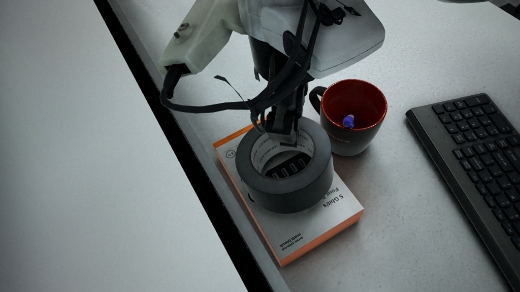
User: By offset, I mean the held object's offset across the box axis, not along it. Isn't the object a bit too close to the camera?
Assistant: Yes

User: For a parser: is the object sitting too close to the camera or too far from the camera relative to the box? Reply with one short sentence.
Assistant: It is too close to the camera.

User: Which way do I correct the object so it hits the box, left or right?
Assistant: left

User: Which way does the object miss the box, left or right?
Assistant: right

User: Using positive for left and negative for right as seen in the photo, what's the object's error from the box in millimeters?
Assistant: -8.1 mm

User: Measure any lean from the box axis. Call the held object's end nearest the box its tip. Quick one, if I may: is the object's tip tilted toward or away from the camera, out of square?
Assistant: Toward

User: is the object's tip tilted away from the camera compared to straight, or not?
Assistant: no

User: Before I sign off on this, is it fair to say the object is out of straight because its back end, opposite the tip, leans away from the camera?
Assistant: Yes

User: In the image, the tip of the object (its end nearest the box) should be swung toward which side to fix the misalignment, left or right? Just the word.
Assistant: left
